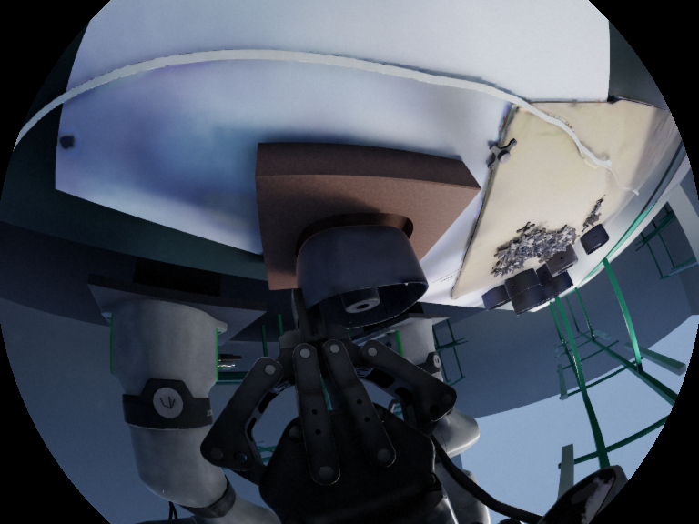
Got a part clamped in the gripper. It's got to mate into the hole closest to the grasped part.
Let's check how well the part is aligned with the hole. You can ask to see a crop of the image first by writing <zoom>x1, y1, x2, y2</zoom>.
<zoom>220, 160, 440, 380</zoom>
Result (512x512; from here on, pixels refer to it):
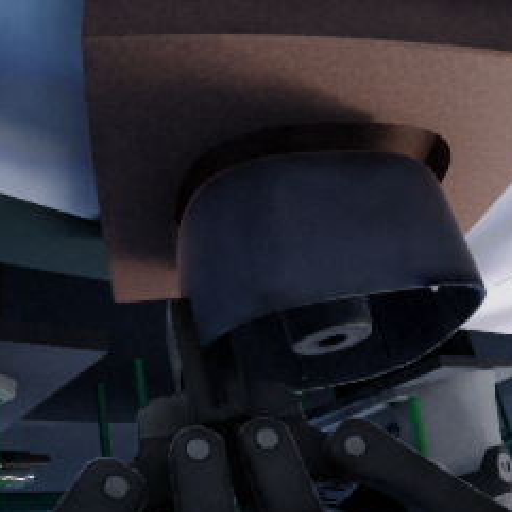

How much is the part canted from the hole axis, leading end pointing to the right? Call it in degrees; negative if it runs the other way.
-1

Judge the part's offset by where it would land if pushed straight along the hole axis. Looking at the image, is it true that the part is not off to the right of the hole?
Yes

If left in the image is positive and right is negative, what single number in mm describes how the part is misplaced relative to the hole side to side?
+4 mm
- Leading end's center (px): (301, 223)
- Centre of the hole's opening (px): (309, 209)
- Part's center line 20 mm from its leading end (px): (316, 279)
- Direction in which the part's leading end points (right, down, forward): [-0.22, -0.85, 0.47]
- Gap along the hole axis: 4 mm
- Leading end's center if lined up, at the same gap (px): (312, 220)
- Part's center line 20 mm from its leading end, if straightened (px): (314, 280)
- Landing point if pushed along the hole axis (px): (298, 212)
